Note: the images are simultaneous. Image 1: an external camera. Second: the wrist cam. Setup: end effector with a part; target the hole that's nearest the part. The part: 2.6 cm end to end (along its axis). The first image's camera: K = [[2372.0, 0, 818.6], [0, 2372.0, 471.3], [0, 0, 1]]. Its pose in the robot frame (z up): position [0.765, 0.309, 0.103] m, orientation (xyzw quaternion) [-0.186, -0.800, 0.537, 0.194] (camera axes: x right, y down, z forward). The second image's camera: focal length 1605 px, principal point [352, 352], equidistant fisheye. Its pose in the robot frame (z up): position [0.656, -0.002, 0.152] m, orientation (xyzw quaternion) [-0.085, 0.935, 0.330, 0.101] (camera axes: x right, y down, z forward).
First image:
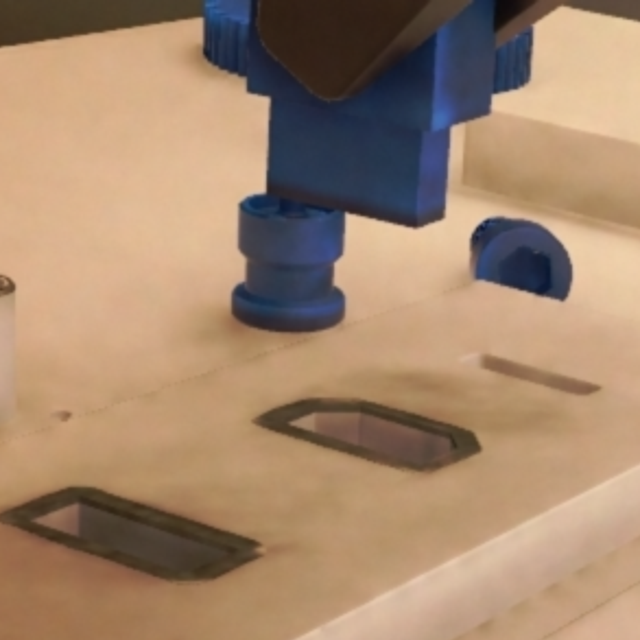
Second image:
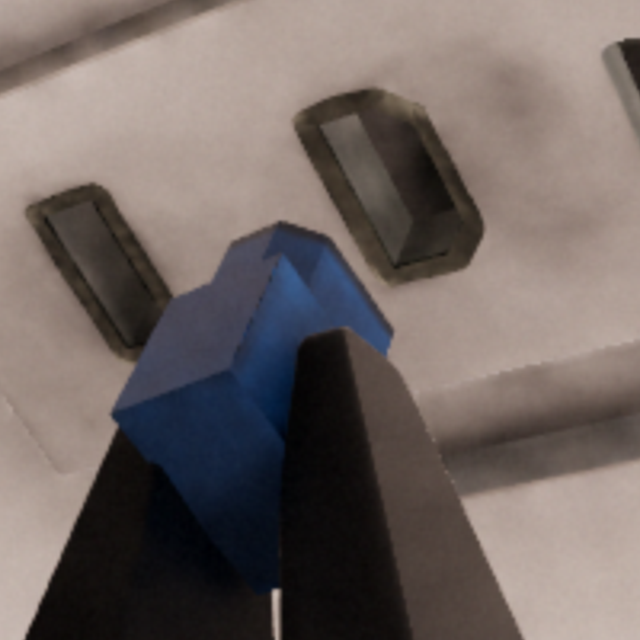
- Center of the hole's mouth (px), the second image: [397, 186]
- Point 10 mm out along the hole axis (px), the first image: [381, 339]
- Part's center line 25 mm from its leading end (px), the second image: [244, 485]
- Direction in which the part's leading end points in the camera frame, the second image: [0.23, -0.60, 0.76]
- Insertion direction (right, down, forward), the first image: [-0.11, 0.93, 0.35]
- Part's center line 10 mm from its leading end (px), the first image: [369, 106]
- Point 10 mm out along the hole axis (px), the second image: [374, 240]
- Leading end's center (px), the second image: [322, 299]
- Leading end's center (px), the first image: [363, 203]
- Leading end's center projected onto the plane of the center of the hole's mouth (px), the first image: [353, 424]
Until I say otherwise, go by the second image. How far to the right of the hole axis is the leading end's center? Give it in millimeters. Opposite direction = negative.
-2.2
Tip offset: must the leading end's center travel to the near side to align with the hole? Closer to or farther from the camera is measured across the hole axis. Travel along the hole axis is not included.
No
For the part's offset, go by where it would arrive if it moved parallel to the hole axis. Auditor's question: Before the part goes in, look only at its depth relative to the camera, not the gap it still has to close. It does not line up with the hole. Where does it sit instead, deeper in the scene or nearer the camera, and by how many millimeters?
Nearer the camera, 1.8 mm
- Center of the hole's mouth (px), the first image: [376, 430]
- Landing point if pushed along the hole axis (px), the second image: [383, 164]
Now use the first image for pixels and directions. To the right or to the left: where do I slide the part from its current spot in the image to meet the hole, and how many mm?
To the right, 2.4 mm
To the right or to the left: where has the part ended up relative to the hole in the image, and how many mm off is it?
To the left, 2.4 mm
